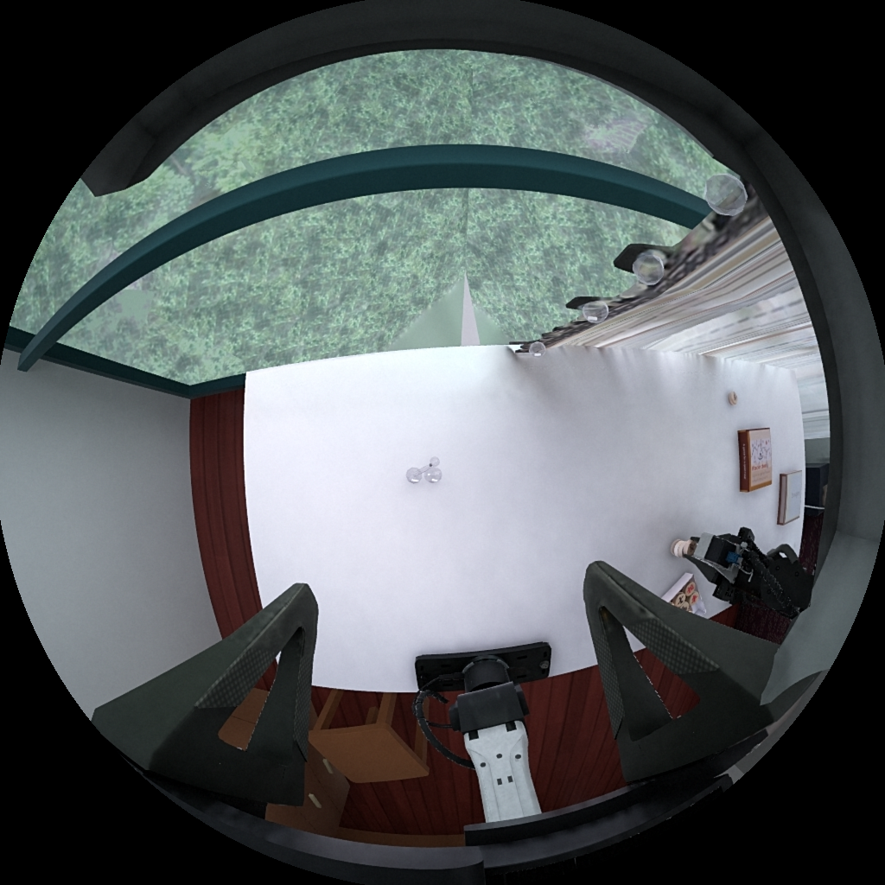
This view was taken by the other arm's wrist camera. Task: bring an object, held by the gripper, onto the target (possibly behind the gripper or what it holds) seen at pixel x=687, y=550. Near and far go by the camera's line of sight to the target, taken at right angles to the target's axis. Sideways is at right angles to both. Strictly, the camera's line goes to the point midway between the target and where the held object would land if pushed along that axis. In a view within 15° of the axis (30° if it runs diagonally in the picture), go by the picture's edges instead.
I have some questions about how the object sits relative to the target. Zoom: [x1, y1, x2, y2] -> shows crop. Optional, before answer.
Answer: [650, 510, 750, 610]
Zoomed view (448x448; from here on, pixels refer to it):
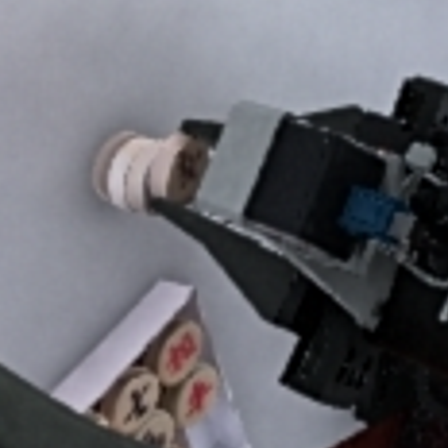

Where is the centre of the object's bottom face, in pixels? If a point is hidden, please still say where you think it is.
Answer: (170, 167)

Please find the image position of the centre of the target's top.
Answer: (166, 181)

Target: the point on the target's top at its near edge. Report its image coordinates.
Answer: (145, 174)

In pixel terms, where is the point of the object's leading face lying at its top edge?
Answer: (183, 132)

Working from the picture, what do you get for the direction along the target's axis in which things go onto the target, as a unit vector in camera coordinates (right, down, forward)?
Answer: [-0.01, 0.05, 1.00]

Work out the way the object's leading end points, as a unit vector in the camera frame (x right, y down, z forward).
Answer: [-0.04, 0.03, 1.00]

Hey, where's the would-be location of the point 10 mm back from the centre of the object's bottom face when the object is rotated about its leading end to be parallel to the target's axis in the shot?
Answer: (189, 173)
